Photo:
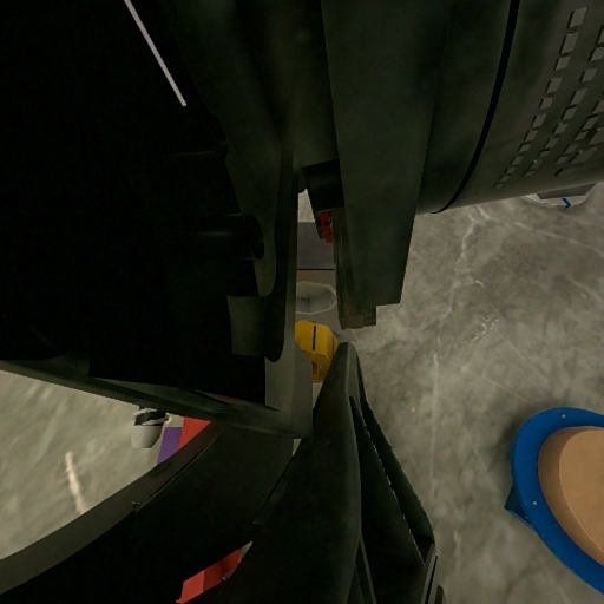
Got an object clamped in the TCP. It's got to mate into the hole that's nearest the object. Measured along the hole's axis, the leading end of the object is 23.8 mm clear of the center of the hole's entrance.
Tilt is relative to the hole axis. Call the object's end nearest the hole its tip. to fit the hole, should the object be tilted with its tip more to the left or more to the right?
left
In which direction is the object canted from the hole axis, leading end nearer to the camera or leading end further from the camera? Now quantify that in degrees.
15° further
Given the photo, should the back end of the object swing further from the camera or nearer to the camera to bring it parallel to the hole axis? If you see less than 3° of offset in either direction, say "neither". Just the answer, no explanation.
Further
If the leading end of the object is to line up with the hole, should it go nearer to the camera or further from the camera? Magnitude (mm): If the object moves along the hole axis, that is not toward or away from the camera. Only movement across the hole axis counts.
0 mm
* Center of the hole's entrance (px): [307, 299]
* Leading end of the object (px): [306, 339]
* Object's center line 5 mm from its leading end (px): [306, 347]
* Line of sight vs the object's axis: 54°
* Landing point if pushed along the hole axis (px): [306, 299]
